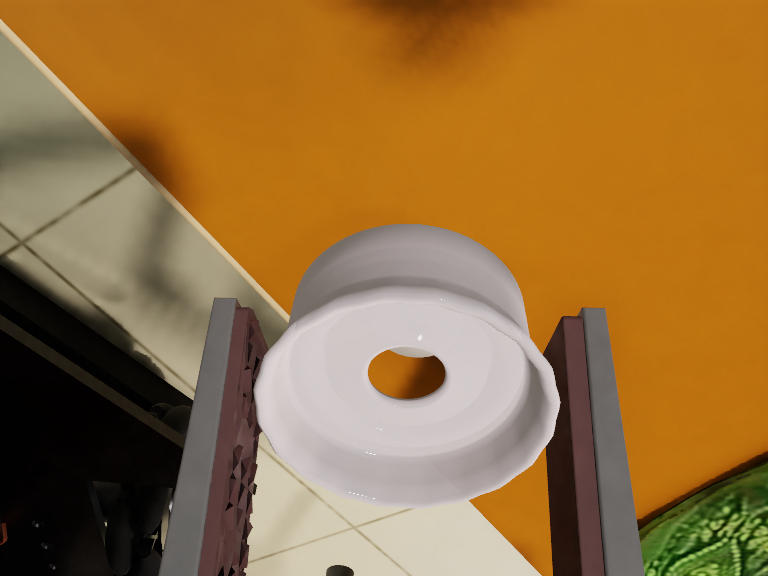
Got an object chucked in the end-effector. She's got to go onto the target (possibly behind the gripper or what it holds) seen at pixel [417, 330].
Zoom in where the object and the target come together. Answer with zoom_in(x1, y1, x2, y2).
zoom_in(230, 150, 560, 480)
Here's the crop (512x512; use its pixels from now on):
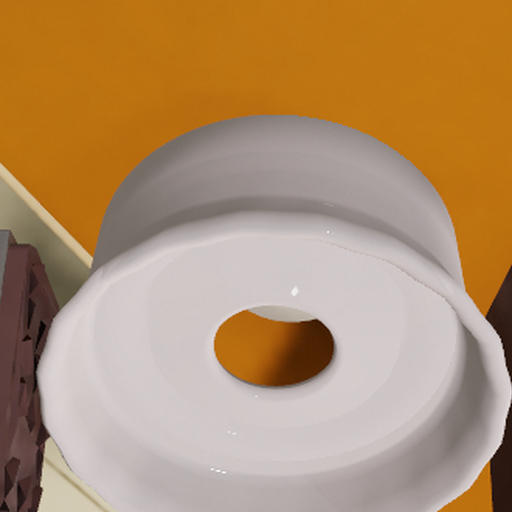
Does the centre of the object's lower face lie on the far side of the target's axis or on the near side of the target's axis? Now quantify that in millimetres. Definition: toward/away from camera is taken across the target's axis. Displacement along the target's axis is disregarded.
Near side, 3.4 mm
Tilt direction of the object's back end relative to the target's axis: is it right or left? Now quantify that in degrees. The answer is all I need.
0°
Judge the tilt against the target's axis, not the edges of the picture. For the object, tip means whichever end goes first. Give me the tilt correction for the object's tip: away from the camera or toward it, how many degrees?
Toward the camera, 3°
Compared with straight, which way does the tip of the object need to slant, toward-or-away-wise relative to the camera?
Toward the camera
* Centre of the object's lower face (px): [276, 265]
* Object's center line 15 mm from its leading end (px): [273, 355]
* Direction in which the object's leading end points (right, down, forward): [0.05, -0.59, 0.80]
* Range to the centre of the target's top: 13.5 cm
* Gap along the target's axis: 1.3 mm
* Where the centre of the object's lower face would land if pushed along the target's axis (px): [276, 258]
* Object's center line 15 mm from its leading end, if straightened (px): [272, 360]
